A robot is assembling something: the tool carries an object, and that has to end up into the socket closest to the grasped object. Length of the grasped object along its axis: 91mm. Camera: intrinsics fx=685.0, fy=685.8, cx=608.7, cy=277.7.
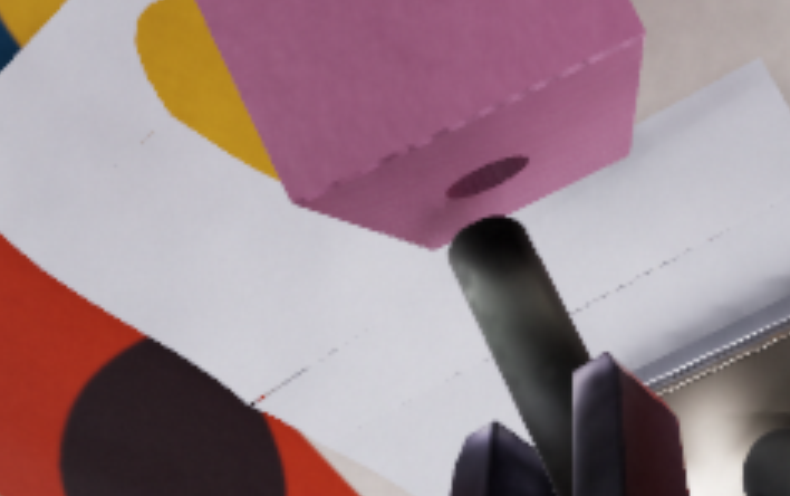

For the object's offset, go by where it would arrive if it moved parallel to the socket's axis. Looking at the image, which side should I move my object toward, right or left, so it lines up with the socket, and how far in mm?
Right, 5.5 mm

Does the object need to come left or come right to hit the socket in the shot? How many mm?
Right, 5.5 mm

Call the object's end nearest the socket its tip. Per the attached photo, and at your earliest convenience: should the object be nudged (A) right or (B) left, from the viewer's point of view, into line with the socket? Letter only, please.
A

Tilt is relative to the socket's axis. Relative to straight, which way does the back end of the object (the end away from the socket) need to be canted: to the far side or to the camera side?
Far side

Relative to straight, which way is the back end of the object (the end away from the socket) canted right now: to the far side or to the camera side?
Camera side
